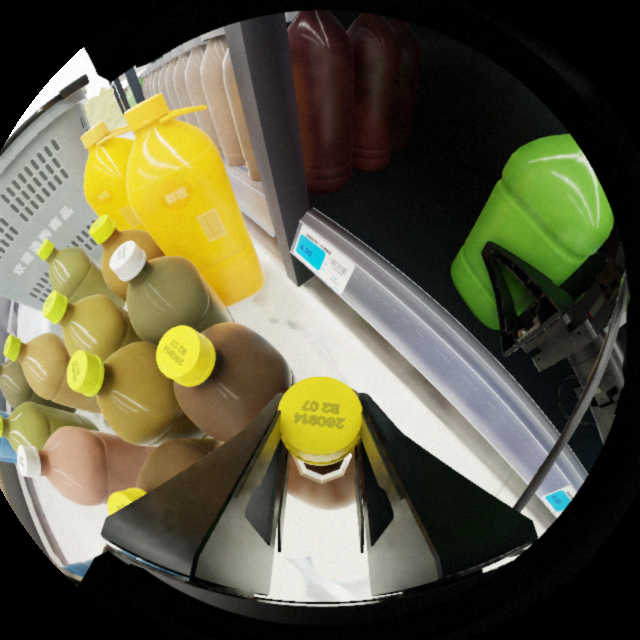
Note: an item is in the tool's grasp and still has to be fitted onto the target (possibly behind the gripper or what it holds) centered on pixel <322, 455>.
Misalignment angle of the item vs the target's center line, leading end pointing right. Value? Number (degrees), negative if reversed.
-2

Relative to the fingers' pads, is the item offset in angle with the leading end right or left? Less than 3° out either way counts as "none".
none

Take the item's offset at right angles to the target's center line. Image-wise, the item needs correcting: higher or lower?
Lower

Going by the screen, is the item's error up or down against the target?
The error is up on the screen.

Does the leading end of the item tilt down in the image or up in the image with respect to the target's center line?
Down

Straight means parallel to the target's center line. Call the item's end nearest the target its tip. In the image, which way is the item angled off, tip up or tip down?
Tip down

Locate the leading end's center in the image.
(320,427)

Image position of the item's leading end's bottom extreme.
(320,465)

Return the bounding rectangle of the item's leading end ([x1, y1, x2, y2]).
[280, 391, 360, 465]

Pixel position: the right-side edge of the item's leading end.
(360,426)

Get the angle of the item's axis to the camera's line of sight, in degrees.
17°

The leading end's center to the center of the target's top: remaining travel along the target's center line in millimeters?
Unclear when looking along the axis: roughly 2 to 14 mm. A side view would settle it.

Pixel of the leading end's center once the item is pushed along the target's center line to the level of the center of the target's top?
(321,427)
